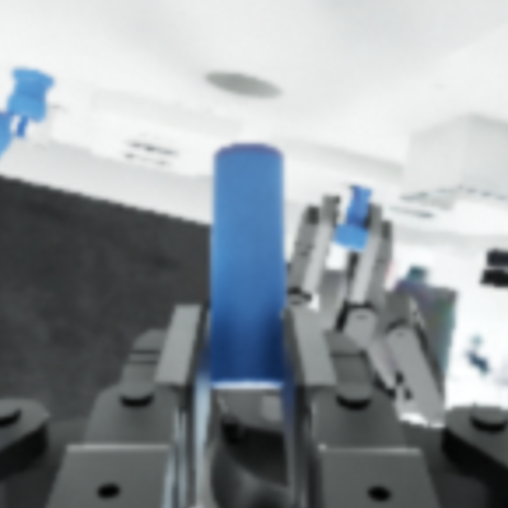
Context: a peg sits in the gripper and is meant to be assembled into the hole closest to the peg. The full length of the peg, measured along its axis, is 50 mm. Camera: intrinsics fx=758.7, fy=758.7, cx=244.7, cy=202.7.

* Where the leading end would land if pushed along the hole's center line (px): (259, 102)
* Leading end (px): (248, 154)

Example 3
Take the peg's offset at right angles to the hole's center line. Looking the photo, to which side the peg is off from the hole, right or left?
Right

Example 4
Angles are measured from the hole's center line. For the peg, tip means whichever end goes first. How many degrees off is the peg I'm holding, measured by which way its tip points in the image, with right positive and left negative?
-10.6°

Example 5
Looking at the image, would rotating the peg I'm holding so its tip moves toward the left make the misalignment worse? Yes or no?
Yes

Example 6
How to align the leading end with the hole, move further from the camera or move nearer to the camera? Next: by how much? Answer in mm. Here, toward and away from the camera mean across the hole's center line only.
Unclear from this view: probably between 19.0 mm nearer and 7.0 mm nearer. A closer look or another angle would help.
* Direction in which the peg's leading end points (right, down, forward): [0.00, -0.95, 0.30]
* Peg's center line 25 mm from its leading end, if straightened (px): (225, 265)
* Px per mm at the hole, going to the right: 4.8
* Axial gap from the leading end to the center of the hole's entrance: 12.1 mm
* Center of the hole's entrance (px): (243, 85)

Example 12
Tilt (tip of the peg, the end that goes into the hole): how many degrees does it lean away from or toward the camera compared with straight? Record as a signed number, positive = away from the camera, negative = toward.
12.0°

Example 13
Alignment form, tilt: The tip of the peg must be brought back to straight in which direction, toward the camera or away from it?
The tip must be brought back 12.0° toward the camera.
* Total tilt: 16.0 degrees
